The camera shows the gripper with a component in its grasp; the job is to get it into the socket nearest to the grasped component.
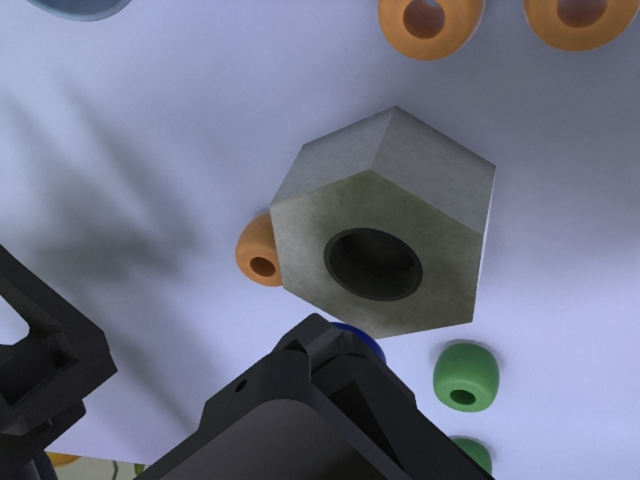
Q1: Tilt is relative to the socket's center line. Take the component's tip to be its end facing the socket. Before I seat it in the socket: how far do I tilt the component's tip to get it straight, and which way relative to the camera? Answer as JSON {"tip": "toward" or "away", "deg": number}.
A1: {"tip": "away", "deg": 4.0}
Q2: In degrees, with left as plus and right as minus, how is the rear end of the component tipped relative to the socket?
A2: +8.7°
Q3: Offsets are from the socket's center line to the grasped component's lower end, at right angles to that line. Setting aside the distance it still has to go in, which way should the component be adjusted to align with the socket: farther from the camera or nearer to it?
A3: Nearer
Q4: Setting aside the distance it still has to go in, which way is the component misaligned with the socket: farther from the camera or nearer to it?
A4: Farther
